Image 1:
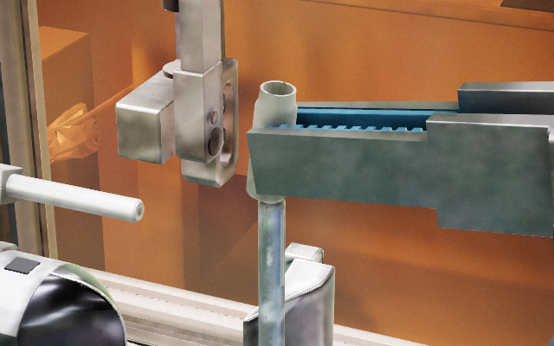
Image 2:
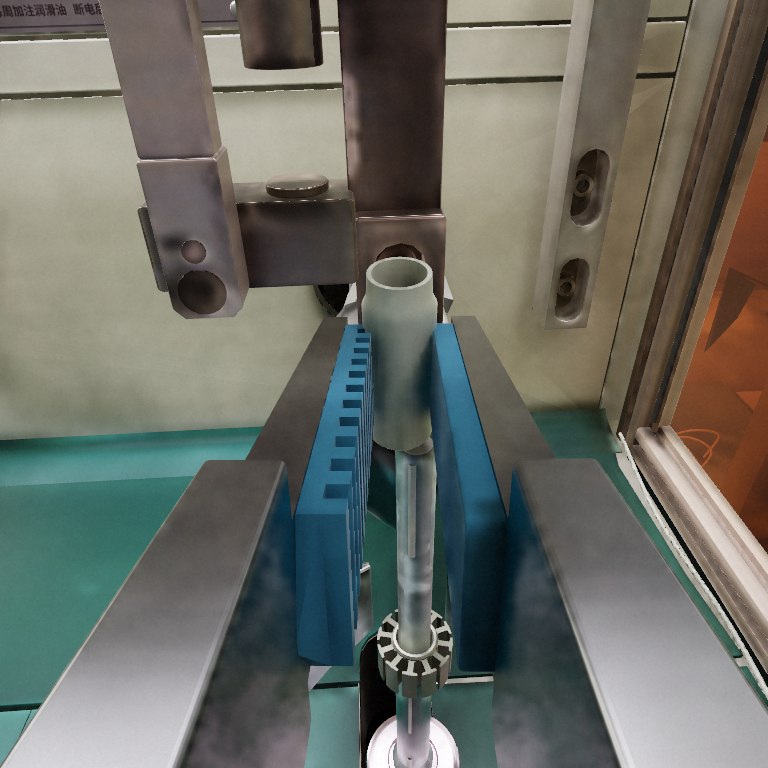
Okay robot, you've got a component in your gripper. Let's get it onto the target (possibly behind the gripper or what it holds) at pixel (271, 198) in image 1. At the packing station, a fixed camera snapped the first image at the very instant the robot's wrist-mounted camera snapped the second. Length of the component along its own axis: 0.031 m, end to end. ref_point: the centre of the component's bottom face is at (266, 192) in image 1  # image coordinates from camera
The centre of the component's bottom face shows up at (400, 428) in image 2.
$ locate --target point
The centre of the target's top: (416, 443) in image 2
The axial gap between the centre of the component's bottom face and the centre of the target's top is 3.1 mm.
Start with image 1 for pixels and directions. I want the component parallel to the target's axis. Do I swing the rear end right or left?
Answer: left

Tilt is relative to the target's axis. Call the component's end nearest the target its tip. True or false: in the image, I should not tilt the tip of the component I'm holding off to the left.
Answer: True
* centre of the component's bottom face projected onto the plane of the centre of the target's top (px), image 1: (266, 202)
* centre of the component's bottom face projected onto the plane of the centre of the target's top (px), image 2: (400, 442)
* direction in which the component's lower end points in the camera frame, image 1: [-0.10, 0.87, 0.48]

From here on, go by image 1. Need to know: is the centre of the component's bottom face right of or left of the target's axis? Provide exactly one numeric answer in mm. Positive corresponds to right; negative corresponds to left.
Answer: -1.4
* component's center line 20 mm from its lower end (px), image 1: (274, 125)

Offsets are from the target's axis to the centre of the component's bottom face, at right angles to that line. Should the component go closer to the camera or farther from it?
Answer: Farther
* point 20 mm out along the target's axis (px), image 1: (272, 130)
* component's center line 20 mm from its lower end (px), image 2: (399, 334)
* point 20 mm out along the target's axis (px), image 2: (417, 344)

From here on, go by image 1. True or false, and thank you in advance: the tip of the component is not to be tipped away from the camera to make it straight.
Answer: True

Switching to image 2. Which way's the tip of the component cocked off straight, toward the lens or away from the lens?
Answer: Away
